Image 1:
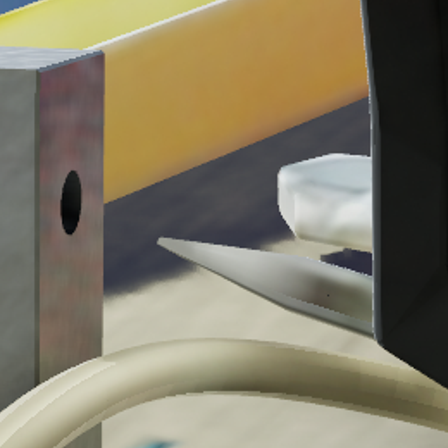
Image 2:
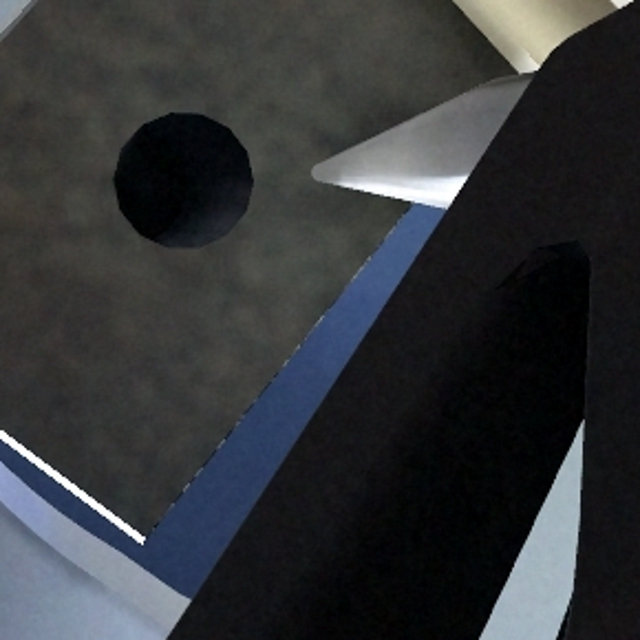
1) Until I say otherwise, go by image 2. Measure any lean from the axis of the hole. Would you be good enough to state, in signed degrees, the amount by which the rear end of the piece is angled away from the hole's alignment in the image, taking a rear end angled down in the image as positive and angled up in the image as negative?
-2.4°

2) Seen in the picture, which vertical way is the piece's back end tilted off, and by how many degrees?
Up, 2.4°

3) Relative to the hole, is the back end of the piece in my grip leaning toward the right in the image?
Yes

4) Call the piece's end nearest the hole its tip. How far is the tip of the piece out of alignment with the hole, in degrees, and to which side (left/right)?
14.3 degrees, left

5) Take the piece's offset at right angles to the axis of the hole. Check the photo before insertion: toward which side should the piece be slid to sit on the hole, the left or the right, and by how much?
The left, 5.3 mm

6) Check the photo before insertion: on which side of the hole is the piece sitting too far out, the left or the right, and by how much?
The right, 5.3 mm
